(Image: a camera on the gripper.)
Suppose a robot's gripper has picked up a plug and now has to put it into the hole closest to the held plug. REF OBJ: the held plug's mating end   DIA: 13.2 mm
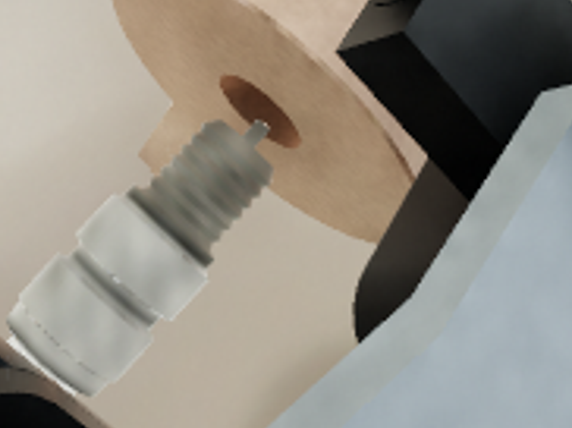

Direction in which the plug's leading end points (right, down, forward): [0.67, -0.74, 0.07]
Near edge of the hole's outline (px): (271, 98)
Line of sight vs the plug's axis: 85°
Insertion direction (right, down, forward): [0.63, -0.72, 0.30]

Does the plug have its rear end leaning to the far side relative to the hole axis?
Yes
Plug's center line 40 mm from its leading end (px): (75, 329)
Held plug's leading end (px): (266, 122)
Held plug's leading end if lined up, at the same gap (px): (254, 117)

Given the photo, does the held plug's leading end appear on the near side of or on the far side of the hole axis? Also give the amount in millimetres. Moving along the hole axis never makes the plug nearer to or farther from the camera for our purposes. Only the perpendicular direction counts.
Near side, 1.8 mm
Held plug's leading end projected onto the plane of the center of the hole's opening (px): (271, 116)
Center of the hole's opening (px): (259, 112)
